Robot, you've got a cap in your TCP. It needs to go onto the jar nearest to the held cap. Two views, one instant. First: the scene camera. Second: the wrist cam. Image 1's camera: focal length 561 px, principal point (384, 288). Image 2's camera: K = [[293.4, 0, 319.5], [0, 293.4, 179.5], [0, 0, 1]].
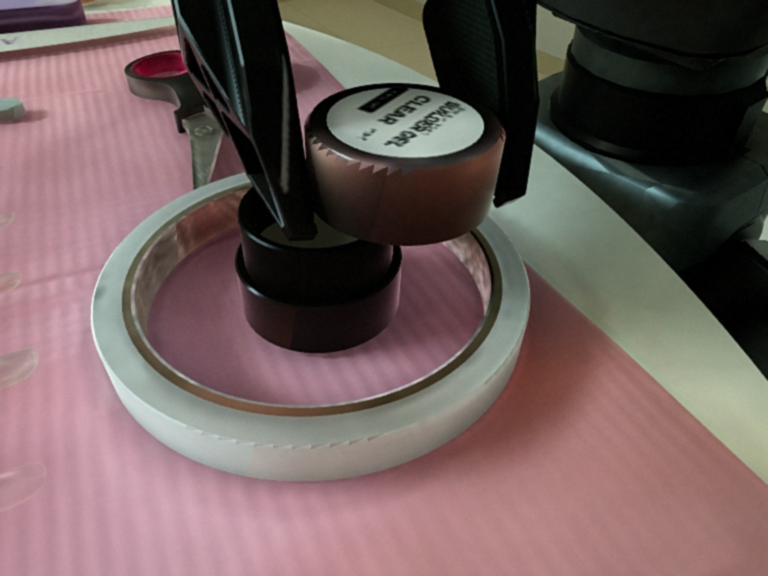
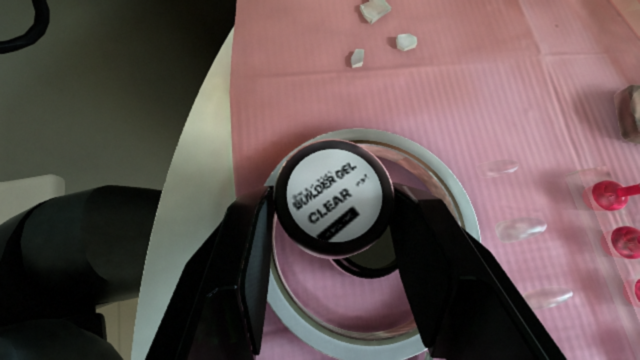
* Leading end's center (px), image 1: (399, 192)
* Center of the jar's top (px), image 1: (316, 204)
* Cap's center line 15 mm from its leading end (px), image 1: (404, 122)
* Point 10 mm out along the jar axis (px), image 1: (314, 161)
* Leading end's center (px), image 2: (331, 204)
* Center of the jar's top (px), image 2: (374, 226)
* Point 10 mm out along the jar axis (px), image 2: (380, 222)
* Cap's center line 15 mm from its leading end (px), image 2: (335, 194)
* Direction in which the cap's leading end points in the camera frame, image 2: [-0.03, 0.29, 0.96]
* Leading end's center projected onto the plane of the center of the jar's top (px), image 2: (330, 206)
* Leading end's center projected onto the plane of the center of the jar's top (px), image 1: (398, 210)
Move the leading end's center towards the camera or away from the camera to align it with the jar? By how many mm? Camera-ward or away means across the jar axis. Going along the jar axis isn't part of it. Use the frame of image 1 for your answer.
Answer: Away, 2.3 mm
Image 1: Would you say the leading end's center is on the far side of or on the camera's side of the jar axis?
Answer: Camera's side
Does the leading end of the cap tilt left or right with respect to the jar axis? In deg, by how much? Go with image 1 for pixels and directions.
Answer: Left, 0.6 deg
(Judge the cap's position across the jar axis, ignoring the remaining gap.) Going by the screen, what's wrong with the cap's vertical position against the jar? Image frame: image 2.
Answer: It's high
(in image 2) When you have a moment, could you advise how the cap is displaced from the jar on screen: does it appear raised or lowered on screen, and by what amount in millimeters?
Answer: Raised, 6.9 mm
